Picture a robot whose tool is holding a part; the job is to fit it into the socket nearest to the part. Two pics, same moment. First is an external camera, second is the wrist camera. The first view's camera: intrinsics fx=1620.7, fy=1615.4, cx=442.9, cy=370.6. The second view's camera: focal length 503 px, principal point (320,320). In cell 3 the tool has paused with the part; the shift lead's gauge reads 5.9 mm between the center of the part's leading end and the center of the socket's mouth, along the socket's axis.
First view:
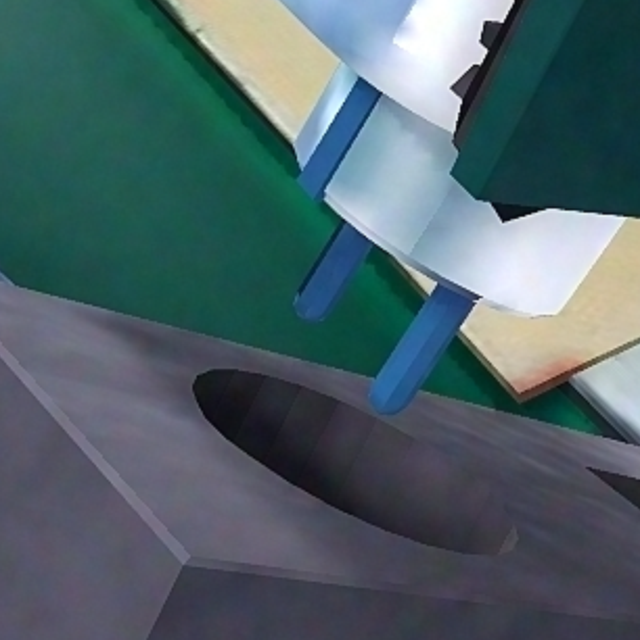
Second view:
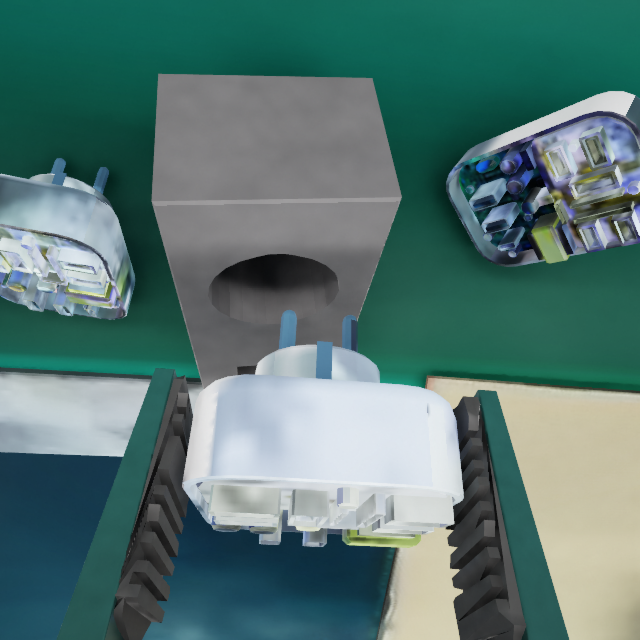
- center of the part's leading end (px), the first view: (340,362)
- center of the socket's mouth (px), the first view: (358,457)
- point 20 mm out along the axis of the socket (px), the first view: (439,299)
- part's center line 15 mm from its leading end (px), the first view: (407,259)
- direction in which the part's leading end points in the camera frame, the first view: [-0.53, 0.79, 0.31]
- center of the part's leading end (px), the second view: (320,313)
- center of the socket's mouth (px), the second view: (274,293)
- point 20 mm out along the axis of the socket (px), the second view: (279,352)
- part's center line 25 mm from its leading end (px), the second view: (317,389)
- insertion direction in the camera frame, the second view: [-0.11, -0.88, 0.46]
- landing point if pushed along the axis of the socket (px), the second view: (317,297)
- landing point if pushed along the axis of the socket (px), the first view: (319,405)
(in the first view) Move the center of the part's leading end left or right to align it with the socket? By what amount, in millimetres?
7 mm right
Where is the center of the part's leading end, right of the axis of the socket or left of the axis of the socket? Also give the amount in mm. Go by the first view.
7 mm left
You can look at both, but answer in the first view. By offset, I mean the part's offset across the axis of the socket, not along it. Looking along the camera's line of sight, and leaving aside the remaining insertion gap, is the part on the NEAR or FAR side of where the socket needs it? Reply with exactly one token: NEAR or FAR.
FAR
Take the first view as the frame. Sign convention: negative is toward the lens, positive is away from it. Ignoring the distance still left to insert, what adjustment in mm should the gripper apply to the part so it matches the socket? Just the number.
-13
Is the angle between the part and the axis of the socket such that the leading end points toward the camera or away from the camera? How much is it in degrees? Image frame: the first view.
6° away
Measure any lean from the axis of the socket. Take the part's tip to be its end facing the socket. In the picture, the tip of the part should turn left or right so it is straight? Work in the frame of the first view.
right
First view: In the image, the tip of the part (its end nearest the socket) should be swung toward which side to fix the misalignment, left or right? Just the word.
right
